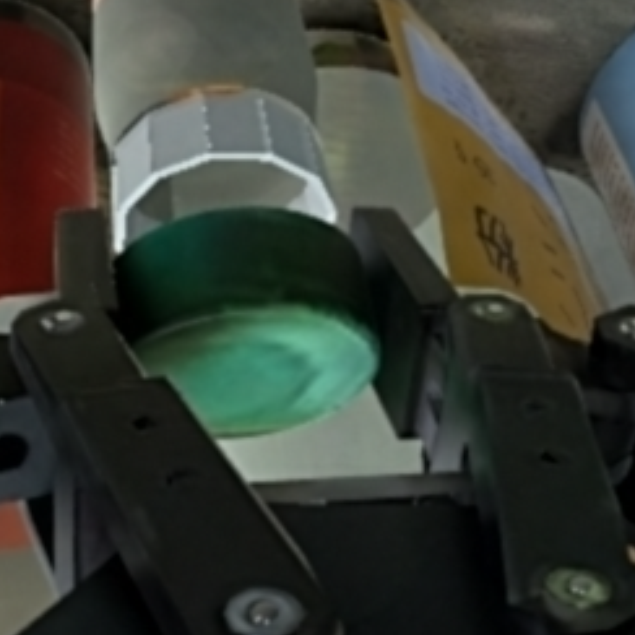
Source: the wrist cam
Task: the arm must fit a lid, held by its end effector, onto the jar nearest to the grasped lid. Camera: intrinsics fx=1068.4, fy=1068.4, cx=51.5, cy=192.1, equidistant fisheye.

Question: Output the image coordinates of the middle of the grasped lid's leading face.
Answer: (230, 284)
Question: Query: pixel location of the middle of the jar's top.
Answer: (225, 231)
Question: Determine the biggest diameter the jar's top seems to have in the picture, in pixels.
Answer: 222 px
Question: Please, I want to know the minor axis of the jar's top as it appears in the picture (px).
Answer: 145 px
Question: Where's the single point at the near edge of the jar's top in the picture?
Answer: (214, 152)
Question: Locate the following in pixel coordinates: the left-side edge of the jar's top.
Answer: (114, 245)
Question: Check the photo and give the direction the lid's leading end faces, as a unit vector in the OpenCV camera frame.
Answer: [-0.01, -0.77, 0.63]
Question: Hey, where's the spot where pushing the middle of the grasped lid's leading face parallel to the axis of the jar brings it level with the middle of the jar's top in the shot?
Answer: (223, 229)
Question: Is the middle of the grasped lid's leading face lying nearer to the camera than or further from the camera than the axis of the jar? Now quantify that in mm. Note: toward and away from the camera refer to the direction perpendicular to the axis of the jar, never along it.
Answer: Nearer, 0.6 mm
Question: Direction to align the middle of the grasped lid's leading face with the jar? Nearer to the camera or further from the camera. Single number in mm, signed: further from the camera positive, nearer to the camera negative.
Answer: +0.6
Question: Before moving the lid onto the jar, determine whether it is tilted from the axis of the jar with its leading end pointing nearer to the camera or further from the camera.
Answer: Nearer
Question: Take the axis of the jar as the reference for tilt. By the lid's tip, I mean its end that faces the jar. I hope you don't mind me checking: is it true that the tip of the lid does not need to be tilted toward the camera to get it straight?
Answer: Yes
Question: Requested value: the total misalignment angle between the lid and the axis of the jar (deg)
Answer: 4 degrees
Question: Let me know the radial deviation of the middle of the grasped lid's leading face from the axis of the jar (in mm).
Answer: 0.6 mm
